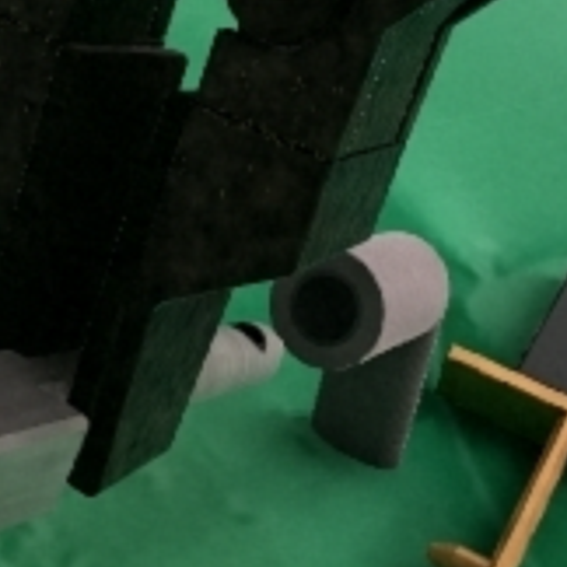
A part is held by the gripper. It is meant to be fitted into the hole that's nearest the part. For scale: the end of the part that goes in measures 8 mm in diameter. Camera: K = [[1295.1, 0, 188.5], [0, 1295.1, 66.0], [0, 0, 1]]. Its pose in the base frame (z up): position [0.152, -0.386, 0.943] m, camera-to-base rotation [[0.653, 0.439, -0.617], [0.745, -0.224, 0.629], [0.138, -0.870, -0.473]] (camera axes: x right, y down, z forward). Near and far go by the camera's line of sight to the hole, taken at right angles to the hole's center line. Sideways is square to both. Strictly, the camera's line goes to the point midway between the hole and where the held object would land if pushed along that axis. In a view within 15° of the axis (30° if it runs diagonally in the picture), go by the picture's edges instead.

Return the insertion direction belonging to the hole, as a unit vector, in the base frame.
[-0.24, 0.88, -0.41]

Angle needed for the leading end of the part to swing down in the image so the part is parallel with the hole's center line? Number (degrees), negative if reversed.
-3

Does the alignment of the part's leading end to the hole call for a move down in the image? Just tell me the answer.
no

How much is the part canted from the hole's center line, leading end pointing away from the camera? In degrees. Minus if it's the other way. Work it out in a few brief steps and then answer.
Leading end at [273, 347]
50 mm back along its center line: [92, 389]
If it were straight, that would be at [81, 417]
The difference has a component of 18.4 px toward the camera
At about 8.69 px/mm, that's 18.4 / 8.69 = 2.1 mm
Its tail end leans asin(2.1 / 50) = 2° that way, so its leading end points away from the camera
So: 2

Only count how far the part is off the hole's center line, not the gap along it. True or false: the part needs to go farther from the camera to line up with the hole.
False
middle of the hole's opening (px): [325, 307]
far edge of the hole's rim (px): [296, 317]
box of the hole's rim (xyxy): [294, 275, 356, 340]
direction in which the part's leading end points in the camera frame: [0.42, 0.11, 0.90]
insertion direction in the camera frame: [0.44, 0.06, 0.90]
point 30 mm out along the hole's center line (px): [241, 334]
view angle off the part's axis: 21 degrees
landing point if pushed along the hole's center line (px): [313, 333]
